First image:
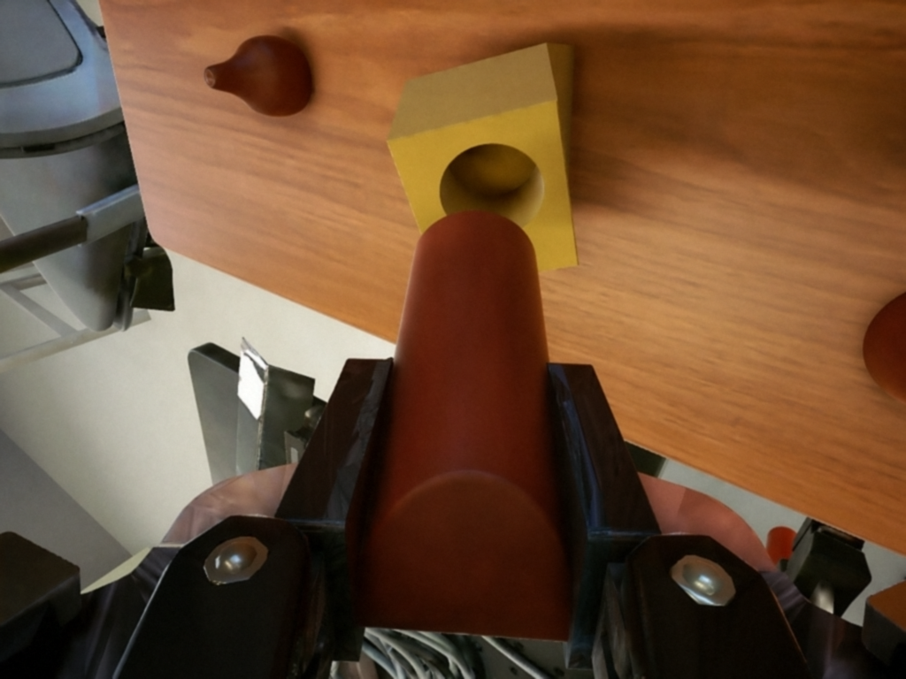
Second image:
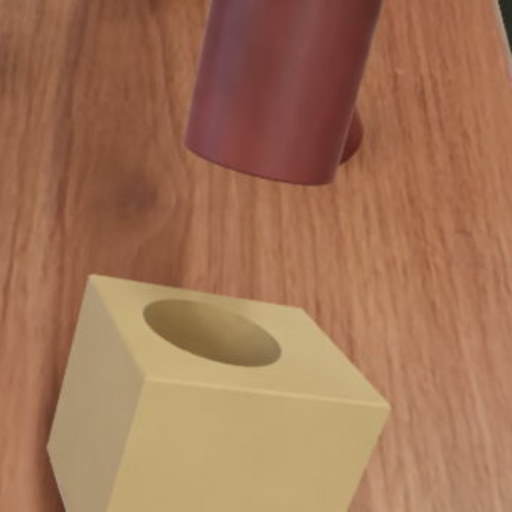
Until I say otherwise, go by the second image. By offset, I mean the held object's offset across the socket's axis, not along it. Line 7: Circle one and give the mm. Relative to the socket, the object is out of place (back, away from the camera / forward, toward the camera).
Forward, toward the camera, 4 mm
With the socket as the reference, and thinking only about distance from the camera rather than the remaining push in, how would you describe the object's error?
Closer to the camera than the target
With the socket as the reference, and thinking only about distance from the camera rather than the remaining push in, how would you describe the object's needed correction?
Further from the camera
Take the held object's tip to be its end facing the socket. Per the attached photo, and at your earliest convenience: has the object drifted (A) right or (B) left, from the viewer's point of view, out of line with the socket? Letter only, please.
B
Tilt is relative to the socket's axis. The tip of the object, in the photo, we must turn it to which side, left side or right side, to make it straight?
left
